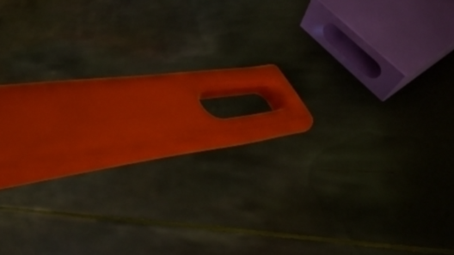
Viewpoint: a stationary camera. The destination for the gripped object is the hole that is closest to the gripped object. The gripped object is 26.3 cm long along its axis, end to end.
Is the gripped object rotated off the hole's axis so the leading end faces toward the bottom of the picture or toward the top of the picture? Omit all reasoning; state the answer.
Down
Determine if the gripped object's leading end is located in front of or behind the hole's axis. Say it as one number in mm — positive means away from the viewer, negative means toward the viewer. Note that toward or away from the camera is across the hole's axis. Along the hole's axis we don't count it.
-4.6
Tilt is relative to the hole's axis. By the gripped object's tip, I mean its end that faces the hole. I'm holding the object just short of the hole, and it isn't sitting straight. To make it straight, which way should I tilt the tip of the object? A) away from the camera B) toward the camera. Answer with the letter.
B
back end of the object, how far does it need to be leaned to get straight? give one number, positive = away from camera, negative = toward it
+27°
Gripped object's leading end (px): (291, 96)
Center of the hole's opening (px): (350, 50)
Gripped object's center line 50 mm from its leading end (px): (138, 115)
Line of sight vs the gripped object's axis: 38°
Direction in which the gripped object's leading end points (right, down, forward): [0.83, -0.08, 0.56]
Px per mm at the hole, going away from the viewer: 2.2
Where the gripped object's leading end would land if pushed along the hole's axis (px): (361, 48)
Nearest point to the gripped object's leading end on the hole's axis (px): (281, 97)
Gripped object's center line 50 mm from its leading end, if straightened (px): (139, 200)
